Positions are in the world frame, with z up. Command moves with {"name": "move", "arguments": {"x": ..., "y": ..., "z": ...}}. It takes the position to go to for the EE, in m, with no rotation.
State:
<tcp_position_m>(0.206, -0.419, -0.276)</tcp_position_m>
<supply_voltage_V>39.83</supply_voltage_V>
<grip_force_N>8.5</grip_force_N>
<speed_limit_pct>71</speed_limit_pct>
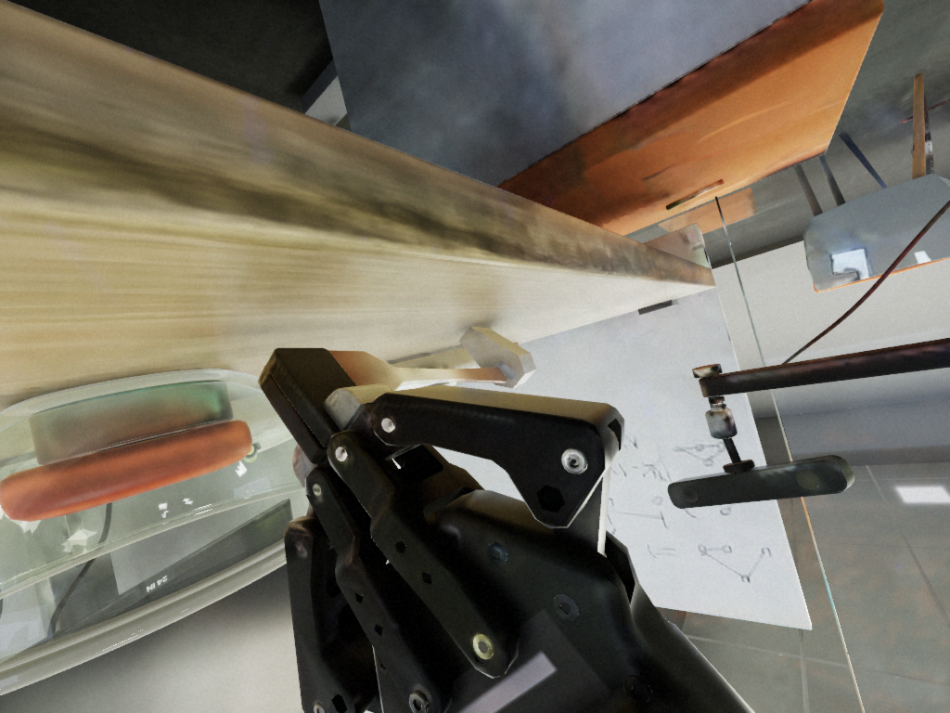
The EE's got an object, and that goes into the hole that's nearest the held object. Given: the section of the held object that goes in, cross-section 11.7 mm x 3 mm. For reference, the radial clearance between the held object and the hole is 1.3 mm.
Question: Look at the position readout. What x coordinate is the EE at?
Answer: 0.206 m
